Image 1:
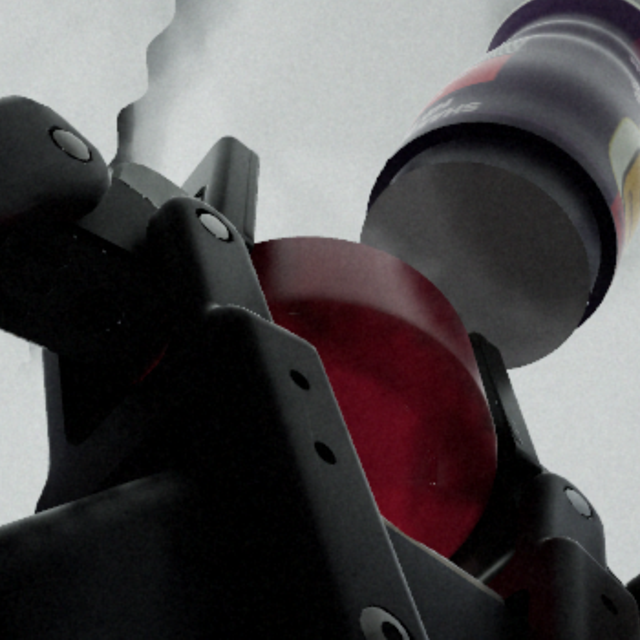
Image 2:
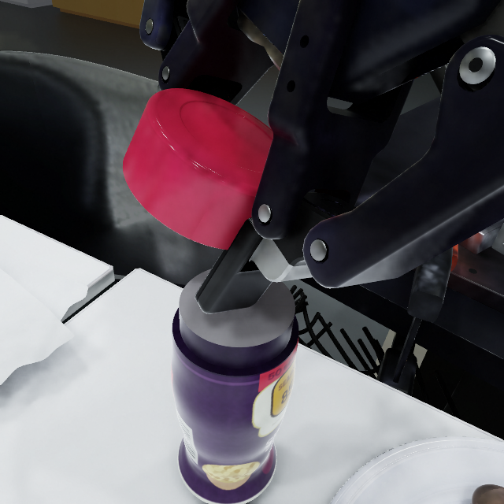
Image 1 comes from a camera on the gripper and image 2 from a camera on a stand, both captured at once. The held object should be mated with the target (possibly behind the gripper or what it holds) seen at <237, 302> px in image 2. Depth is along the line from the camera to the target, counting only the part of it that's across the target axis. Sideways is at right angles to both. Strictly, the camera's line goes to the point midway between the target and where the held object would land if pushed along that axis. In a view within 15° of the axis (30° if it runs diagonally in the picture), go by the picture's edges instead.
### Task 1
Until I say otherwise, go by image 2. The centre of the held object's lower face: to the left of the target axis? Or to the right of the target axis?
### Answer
Left

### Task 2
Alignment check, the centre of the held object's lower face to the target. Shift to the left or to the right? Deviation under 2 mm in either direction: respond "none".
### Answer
Right

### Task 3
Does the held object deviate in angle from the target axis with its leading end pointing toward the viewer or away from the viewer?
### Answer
Away

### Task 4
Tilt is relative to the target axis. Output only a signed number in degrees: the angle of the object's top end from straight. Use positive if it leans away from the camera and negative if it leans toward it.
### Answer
-3

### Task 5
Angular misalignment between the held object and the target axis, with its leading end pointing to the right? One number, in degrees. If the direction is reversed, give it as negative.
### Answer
-24

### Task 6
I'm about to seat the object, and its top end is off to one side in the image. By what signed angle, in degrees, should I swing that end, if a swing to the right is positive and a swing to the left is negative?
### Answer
-24°

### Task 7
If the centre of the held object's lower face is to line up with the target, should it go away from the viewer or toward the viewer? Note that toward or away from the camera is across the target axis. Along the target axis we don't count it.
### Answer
Toward

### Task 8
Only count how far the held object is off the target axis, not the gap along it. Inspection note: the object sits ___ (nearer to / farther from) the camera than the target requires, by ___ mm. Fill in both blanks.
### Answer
Farther from, 4 mm
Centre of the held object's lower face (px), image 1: [306, 391]
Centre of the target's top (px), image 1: [469, 271]
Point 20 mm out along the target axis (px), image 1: [437, 329]
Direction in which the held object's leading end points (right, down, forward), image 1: [-0.02, -0.46, 0.89]
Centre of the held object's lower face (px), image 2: [202, 191]
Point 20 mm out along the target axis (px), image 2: [240, 259]
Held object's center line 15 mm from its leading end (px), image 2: [223, 153]
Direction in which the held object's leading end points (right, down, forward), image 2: [-0.47, 0.68, 0.56]
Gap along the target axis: 43 mm
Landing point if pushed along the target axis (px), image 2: [202, 293]
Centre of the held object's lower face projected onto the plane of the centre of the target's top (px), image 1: [397, 259]

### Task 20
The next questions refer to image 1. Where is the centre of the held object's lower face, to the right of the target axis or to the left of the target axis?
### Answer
Left
